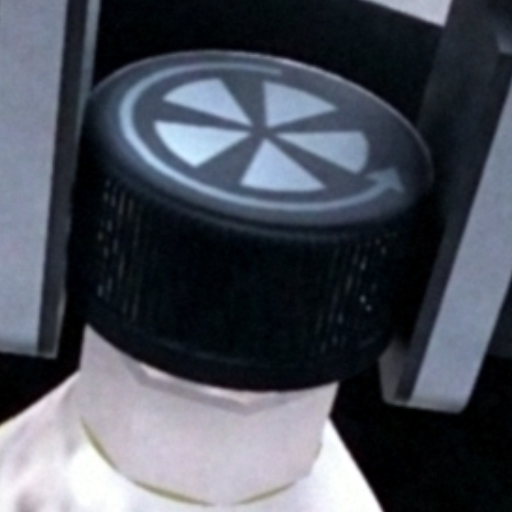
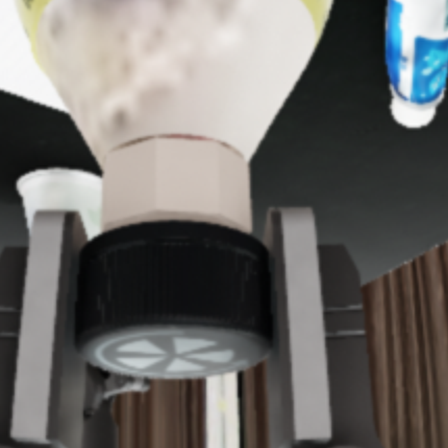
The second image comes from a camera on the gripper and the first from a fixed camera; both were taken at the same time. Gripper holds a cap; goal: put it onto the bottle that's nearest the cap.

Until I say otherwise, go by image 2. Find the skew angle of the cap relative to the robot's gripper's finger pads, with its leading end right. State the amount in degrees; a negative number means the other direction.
0
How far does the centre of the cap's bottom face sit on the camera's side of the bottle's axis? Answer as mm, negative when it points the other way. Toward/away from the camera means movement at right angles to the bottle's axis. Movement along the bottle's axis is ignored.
0
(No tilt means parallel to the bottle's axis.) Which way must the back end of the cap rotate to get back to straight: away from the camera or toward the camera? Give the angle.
Away from the camera, 6°
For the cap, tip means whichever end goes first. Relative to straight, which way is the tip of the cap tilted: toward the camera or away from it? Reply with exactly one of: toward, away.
away
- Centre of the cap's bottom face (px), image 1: (231, 284)
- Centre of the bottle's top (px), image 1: (224, 316)
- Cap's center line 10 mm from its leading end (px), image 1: (250, 192)
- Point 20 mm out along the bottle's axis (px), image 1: (262, 144)
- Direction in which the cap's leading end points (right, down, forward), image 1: [-0.17, 0.77, 0.62]
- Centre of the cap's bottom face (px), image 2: (174, 262)
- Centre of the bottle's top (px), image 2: (174, 237)
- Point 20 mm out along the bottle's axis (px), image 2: (175, 356)
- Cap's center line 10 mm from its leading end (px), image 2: (174, 319)
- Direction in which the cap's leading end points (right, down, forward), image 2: [0.00, -0.83, 0.55]
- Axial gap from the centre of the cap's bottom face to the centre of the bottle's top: 4 mm
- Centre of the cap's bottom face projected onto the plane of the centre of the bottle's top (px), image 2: (174, 238)
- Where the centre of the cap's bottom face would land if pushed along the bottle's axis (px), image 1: (223, 317)
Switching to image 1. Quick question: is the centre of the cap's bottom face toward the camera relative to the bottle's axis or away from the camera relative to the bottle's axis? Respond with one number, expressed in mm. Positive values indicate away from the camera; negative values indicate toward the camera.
0
